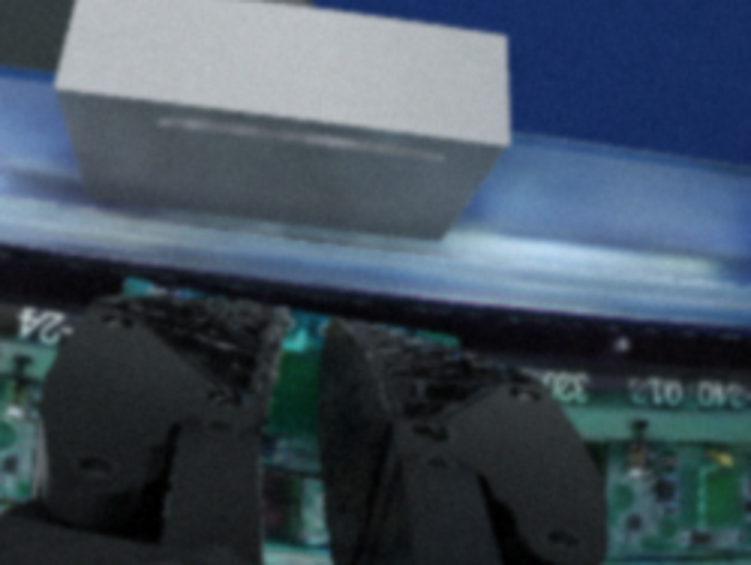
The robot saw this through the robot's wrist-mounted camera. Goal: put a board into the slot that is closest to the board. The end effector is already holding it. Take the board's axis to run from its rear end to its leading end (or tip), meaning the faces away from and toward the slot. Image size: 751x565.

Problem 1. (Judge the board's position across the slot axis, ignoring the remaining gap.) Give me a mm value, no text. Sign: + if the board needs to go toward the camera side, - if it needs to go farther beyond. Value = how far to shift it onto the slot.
-15
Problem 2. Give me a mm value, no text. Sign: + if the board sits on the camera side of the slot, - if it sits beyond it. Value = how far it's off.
15
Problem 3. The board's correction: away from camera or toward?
Away from the camera.
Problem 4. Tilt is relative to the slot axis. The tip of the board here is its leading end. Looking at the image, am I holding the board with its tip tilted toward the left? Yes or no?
No
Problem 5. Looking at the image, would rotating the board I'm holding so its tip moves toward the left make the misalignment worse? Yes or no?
No
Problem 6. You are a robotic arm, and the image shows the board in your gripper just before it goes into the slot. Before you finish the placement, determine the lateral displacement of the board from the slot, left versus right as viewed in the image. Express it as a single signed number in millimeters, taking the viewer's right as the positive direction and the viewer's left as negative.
+2 mm
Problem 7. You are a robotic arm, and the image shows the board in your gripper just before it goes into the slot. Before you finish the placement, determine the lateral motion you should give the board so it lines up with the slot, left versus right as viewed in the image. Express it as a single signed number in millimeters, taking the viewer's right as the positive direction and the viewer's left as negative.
-2 mm
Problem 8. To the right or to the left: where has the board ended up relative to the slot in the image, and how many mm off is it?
To the right, 2 mm
